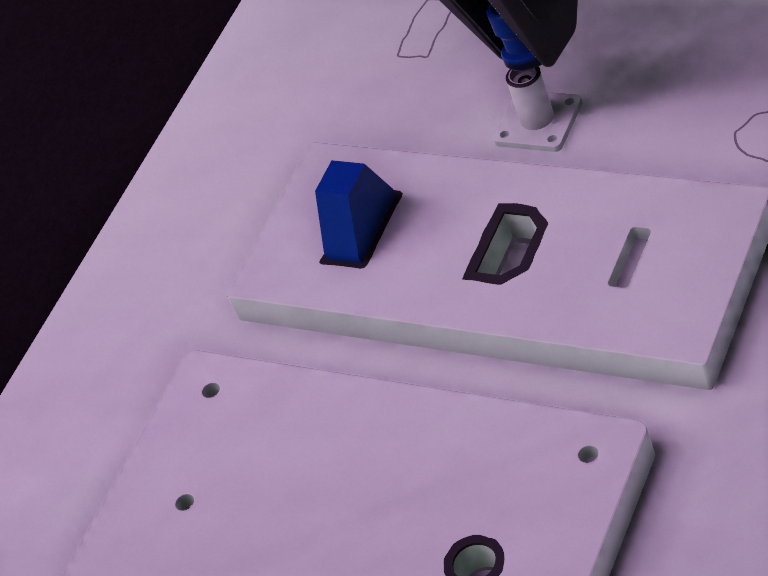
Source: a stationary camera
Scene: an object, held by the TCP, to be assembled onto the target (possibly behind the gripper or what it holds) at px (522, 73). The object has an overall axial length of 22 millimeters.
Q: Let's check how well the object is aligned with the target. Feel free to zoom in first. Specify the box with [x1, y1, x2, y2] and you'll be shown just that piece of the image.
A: [450, 0, 570, 120]
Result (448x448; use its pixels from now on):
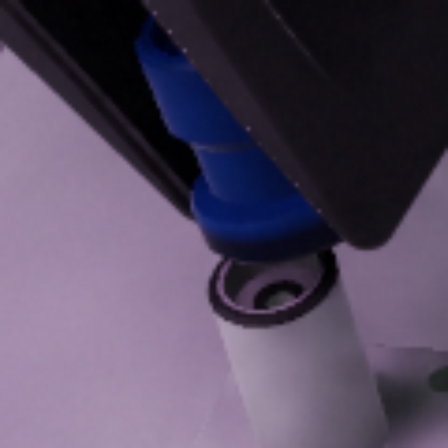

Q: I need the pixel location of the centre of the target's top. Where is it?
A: [271, 274]

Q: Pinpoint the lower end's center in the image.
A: [308, 205]

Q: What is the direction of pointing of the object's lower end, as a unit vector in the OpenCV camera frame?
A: [0.37, 0.76, 0.53]

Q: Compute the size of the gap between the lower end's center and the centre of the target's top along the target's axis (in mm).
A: 2.5

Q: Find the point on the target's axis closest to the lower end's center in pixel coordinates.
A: [261, 244]

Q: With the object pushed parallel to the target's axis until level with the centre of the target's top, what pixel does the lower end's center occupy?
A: [317, 234]

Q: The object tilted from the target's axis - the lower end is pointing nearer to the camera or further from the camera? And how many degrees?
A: 13° nearer

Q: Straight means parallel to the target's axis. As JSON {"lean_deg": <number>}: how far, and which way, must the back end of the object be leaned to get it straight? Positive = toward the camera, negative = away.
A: {"lean_deg": 13}

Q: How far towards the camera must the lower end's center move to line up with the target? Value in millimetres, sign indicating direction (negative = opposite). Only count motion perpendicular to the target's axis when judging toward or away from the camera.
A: +2.2

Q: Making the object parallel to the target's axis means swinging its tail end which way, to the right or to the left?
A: right

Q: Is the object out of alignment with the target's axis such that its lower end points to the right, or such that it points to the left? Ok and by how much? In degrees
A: 4° right

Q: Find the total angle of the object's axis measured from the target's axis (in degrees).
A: 14
